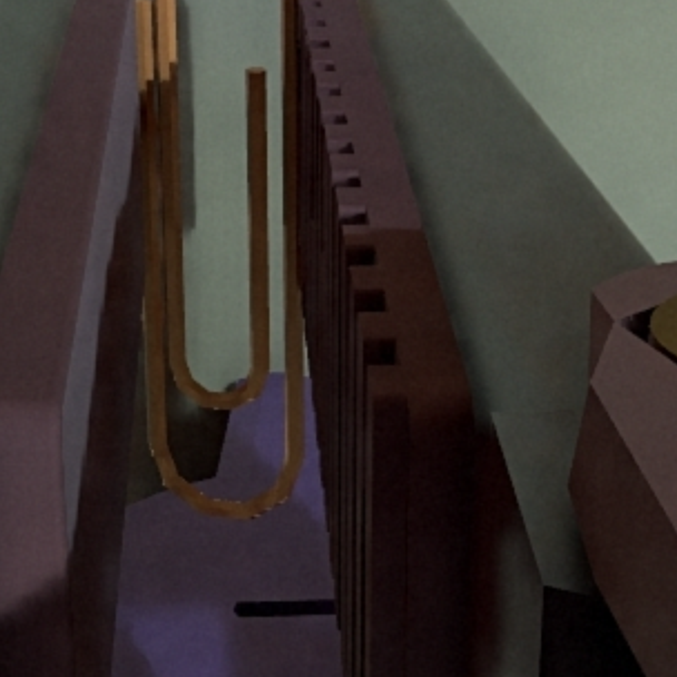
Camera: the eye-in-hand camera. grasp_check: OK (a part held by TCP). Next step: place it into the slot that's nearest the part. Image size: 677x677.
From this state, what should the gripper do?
Roll the part 16 degrees anticlockwise, as seen from its tail end. Move the part 6 mm to the right and 2 mm further from the camera. Then push it straight in.
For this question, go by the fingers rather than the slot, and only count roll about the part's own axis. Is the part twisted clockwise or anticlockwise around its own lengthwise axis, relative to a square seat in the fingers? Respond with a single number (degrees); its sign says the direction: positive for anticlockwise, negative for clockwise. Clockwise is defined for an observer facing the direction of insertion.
-15
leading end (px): (226, 517)
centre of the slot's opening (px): (315, 607)
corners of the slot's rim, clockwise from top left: (232, 602), (395, 597), (399, 612), (233, 617)
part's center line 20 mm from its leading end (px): (220, 233)
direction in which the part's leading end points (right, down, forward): [0.02, 0.93, 0.36]
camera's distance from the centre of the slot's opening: 12.7 cm
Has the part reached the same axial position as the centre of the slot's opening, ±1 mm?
no
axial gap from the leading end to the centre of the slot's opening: 8 mm
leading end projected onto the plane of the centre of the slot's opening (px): (228, 621)
